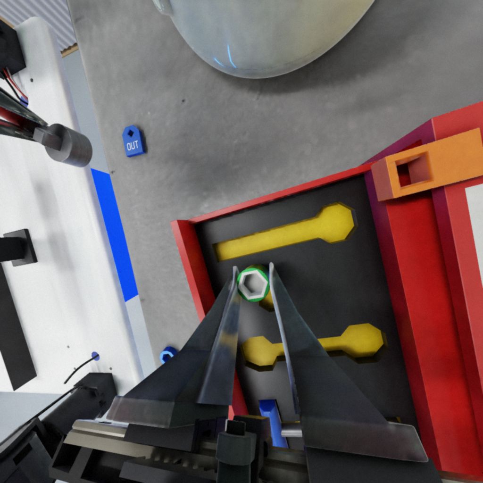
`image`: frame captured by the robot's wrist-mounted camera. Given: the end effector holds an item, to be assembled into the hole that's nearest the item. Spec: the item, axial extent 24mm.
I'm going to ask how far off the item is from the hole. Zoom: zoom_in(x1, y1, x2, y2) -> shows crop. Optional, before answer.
zoom_in(190, 200, 320, 330)
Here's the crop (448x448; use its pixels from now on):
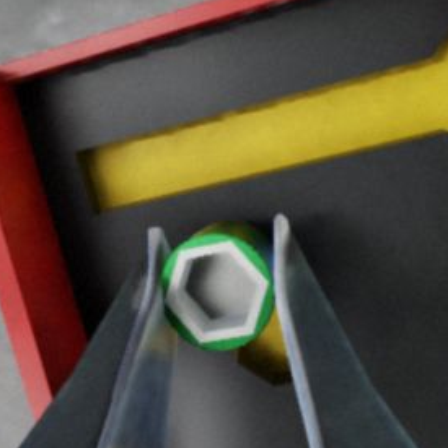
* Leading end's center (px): (231, 268)
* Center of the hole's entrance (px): (281, 334)
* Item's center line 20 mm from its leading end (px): (218, 287)
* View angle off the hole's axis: 25°
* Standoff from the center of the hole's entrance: 3.6 mm
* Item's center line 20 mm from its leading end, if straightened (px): (221, 303)
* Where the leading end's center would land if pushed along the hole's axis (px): (232, 263)
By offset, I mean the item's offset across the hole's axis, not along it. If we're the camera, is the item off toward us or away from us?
toward us
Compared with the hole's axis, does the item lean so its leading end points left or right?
Right
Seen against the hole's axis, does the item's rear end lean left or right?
Left
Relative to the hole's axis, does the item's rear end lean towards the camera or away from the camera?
Towards
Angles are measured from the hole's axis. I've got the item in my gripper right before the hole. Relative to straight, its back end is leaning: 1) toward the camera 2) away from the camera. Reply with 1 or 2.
1
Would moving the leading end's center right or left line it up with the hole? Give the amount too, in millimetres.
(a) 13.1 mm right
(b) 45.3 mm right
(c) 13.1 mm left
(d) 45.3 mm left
a
